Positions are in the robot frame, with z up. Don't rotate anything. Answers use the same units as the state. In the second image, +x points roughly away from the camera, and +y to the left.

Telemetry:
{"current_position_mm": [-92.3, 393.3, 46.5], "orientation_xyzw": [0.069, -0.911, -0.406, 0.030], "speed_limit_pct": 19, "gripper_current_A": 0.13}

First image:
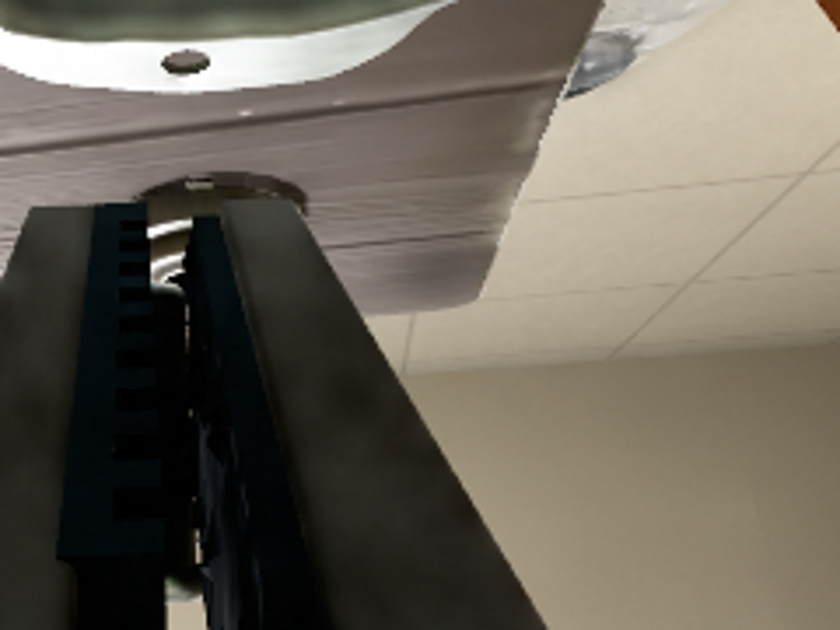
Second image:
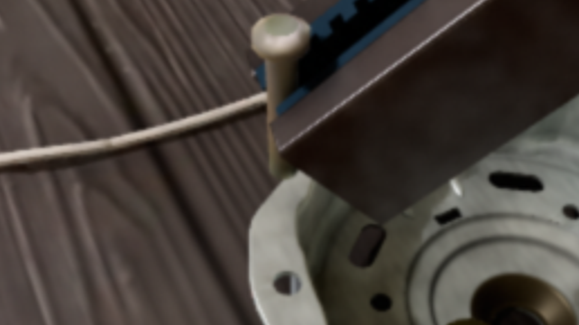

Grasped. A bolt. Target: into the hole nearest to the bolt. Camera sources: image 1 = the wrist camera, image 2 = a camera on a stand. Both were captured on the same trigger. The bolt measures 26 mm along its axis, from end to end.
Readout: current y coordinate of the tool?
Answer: 393.3 mm

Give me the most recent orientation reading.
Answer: [0.069, -0.911, -0.406, 0.030]

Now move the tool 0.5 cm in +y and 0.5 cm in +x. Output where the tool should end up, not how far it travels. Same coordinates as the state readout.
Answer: [-87.3, 398.3, 46.5]
